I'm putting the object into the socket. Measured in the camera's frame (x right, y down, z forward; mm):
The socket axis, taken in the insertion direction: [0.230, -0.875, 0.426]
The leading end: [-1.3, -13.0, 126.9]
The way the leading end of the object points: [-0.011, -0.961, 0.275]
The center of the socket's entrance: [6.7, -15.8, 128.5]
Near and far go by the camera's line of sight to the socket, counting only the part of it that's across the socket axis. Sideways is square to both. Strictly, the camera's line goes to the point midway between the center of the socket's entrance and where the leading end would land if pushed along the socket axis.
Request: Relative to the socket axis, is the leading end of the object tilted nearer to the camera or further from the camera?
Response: Nearer

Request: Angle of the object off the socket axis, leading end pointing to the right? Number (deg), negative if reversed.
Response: -15

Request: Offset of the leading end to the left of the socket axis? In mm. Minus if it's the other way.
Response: 7.0
